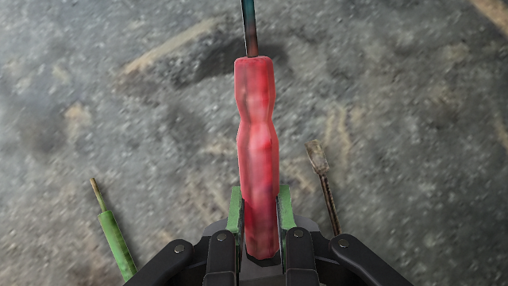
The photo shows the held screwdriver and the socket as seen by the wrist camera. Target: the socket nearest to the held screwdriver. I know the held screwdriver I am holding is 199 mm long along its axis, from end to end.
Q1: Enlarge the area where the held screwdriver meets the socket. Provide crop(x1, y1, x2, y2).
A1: crop(160, 106, 340, 286)
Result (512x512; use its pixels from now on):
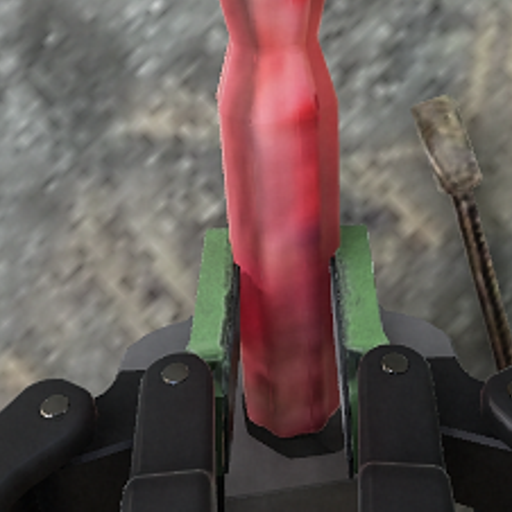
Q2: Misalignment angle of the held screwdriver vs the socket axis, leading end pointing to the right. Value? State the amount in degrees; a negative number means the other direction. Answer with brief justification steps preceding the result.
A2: Leading end at (293, 402)
50 mm back along its center line: (281, 229)
If it were straight, that would be at (296, 231)
The difference has a component of 14.9 px to the left
At about 4.74 px/mm, that's 14.9 / 4.74 = 3.1 mm
Its rear end leans asin(3.1 / 50) = 4° that way, so its leading end points to the right
So: 4
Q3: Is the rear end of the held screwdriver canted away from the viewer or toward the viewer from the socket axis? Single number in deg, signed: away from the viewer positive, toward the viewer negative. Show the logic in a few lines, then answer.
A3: If it were straight, the held screwdriver would be seen about 42° from end-on
It's seen about 43° from end-on
Its rear end leans 43 - 42 = 1° away from the viewer, so its leading end points toward the viewer
So: 1
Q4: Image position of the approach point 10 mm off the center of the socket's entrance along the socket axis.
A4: (302, 375)
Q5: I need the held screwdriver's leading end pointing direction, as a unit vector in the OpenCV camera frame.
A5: [0.06, 0.91, 0.41]
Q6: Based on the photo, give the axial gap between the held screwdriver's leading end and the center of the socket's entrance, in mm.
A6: 1.9 mm
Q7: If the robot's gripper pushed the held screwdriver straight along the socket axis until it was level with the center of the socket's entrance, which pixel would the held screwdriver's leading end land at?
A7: (292, 408)
